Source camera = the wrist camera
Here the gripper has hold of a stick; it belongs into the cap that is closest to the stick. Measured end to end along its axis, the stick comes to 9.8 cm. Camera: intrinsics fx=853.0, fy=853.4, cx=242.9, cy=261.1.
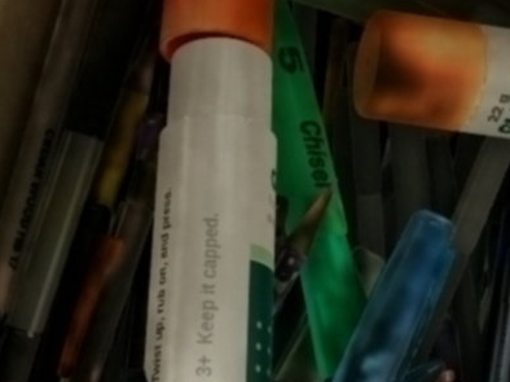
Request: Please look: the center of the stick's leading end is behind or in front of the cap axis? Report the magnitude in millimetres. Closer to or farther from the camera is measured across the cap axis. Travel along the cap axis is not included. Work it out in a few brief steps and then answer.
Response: Leading end at [221, 65], cap at [214, 54]
Gap along the axis ≈ 3.6 mm
Pushed straight in, it lands at [222, 50]
Its miss has a component of 4.7 px toward the viewer
Scale that way ≈ 1.81 px/mm
Offset = 4.7 / 1.81 = 2.6 mm
So: In front, 2.6 mm
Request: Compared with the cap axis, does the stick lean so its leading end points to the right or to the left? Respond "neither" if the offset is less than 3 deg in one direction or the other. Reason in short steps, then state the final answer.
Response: Leading end at [221, 65]
50 mm back along its center line: [212, 271]
If it were straight, that would be at [206, 277]
The difference has a component of 5.4 px to the right
At about 4.59 px/mm, that's 5.4 / 4.59 = 1.2 mm
Its tail end leans asin(1.2 / 50) = 1° that way, so its leading end points to the left
So: neither
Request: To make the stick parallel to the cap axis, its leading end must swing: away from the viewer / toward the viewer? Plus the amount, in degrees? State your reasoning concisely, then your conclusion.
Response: Leading end at [221, 65]
50 mm back along its center line: [212, 271]
If it were straight, that would be at [206, 277]
The difference has a component of 4.4 px toward the viewer
At about 0.77 px/mm, that's 4.4 / 0.77 = 5.7 mm
Its tail end leans asin(5.7 / 50) = 7° that way, so its leading end points away from the viewer
So: Toward, 7 deg
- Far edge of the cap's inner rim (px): [213, 75]
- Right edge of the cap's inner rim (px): [265, 59]
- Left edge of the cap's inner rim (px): [163, 50]
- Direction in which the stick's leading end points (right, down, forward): [0.03, -0.95, 0.30]
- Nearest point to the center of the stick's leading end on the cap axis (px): [213, 69]
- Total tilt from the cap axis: 7 deg
